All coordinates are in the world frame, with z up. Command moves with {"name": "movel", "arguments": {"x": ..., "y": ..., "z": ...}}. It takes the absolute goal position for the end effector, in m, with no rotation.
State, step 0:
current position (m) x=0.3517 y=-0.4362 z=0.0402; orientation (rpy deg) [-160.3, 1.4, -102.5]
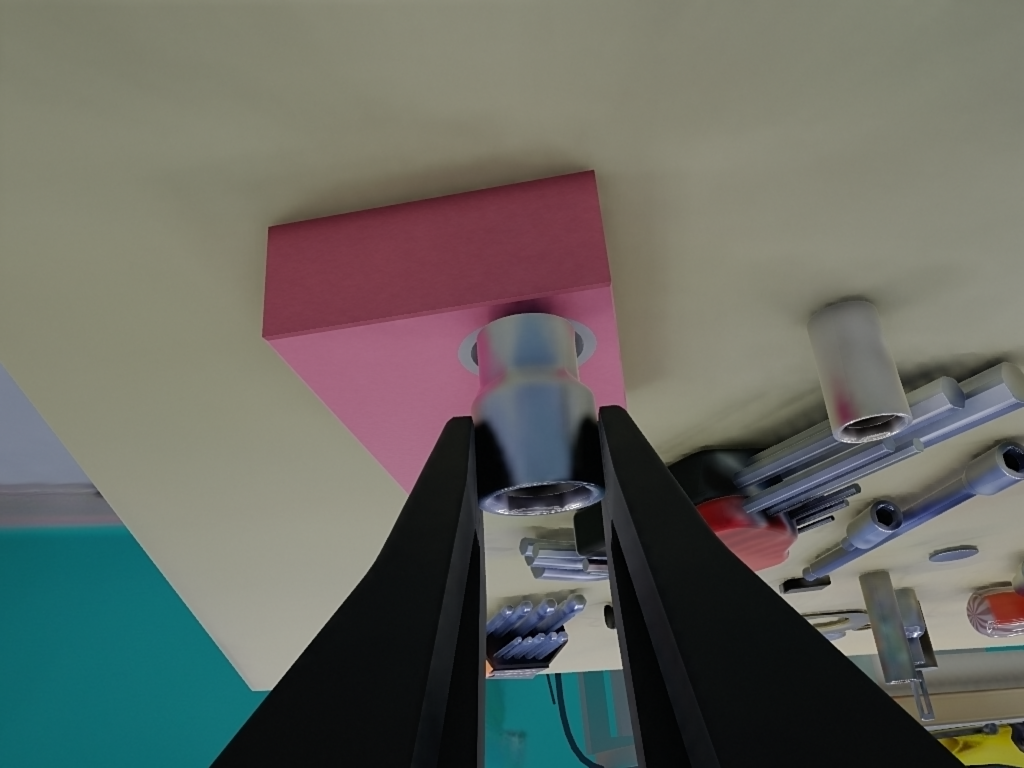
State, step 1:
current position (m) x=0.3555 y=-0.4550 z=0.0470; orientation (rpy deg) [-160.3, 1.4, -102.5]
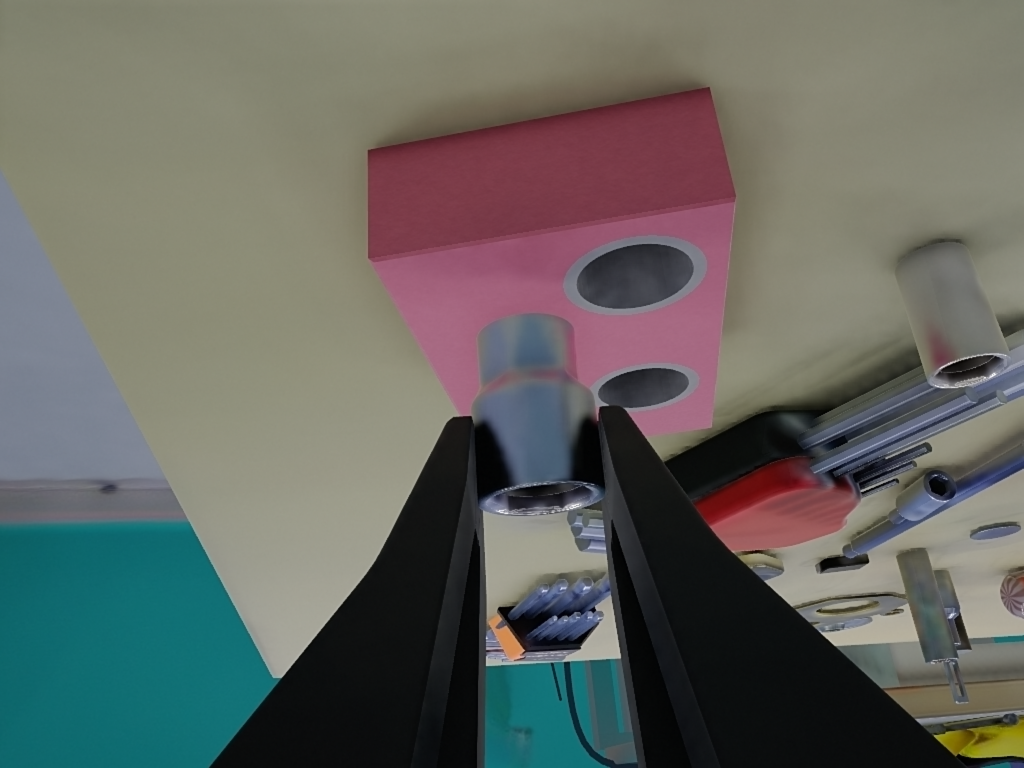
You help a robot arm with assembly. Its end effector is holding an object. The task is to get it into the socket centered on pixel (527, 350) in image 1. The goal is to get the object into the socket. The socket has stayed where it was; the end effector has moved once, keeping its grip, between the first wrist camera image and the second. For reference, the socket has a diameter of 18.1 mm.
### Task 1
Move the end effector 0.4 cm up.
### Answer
{"name": "movel", "arguments": {"x": 0.3555, "y": -0.4550, "z": 0.0510}}
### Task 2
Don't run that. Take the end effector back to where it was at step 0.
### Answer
{"name": "movel", "arguments": {"x": 0.3517, "y": -0.4362, "z": 0.0402}}
